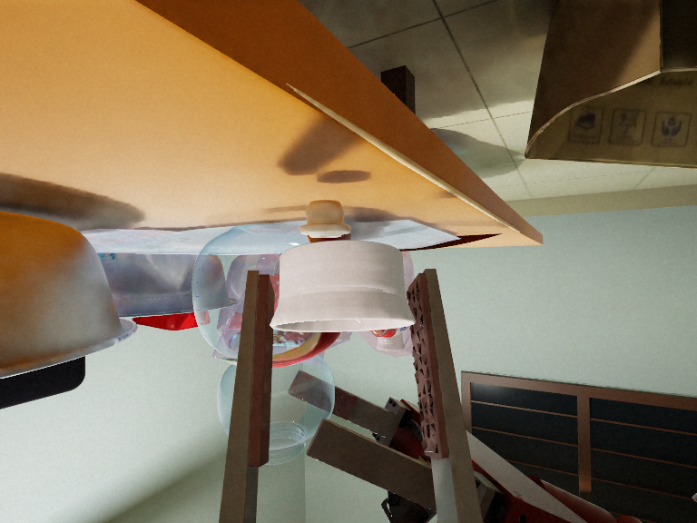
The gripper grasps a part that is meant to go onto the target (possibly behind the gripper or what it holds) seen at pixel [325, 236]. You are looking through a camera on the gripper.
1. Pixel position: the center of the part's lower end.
[341, 258]

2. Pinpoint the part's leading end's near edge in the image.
[342, 239]

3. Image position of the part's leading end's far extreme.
[340, 271]

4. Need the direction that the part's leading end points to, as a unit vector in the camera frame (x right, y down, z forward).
[-0.03, -0.97, 0.25]

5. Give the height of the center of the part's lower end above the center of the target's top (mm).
7.2

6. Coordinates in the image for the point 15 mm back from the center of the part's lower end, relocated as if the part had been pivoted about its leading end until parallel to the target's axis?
[342, 301]

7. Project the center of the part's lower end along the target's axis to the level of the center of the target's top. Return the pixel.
[341, 237]

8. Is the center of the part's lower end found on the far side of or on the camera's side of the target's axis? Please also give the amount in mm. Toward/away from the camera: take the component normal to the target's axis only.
Can't tell exactly from this view: somewhere between 11.0 mm to the camera's side and 8.0 mm to the far side. A closer look or another angle would help.

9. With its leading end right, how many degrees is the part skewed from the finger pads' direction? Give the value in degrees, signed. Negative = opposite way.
0

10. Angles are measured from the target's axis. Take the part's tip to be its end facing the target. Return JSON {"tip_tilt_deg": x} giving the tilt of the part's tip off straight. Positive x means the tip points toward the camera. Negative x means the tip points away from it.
{"tip_tilt_deg": -14}

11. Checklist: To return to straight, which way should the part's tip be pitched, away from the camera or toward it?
The tip should be pitched 14° toward the camera.

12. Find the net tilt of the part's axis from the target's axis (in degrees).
14
